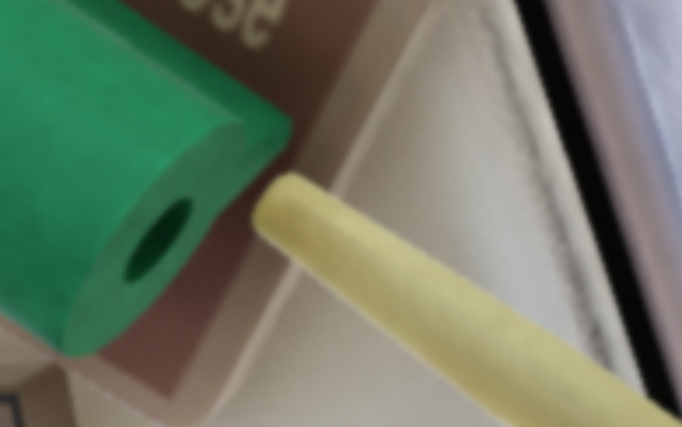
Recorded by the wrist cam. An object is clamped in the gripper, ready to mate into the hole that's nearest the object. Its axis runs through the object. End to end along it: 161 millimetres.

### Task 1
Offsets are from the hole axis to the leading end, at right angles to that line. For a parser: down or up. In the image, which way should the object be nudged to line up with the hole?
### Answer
down
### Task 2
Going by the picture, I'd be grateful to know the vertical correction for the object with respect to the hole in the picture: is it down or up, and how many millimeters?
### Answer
Down, 9.8 mm
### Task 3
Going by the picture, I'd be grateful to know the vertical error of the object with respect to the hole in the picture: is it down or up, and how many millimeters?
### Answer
Up, 9.8 mm
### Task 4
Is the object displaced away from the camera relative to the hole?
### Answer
Yes
